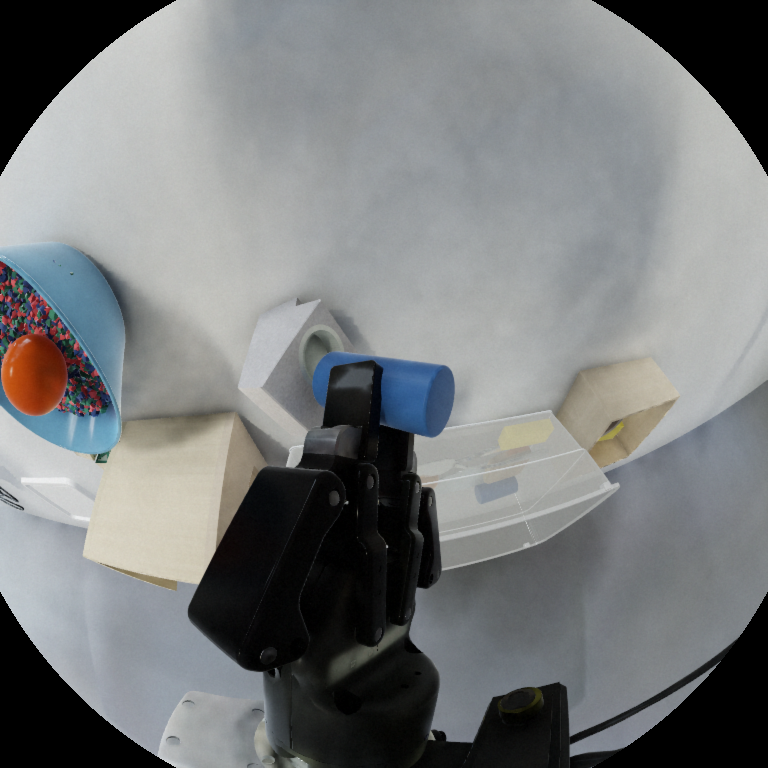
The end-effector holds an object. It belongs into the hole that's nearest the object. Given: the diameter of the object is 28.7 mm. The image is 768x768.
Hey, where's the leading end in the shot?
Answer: (332, 380)
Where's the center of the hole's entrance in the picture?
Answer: (323, 357)
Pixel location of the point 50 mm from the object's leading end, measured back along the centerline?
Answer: (424, 398)
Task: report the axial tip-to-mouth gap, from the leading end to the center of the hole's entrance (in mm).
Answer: 9.4 mm
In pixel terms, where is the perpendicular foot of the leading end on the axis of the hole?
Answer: (337, 356)
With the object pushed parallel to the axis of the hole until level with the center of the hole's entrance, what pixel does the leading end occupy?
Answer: (319, 380)
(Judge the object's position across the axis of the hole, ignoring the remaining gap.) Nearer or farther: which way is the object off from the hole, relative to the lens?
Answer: Nearer
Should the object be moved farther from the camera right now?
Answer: Yes
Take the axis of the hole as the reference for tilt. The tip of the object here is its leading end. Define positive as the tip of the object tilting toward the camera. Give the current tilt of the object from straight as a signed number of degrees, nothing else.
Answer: -2
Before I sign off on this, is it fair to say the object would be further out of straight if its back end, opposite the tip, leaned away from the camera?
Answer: No
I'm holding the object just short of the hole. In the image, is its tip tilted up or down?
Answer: Up
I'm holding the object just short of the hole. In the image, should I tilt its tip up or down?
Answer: Down
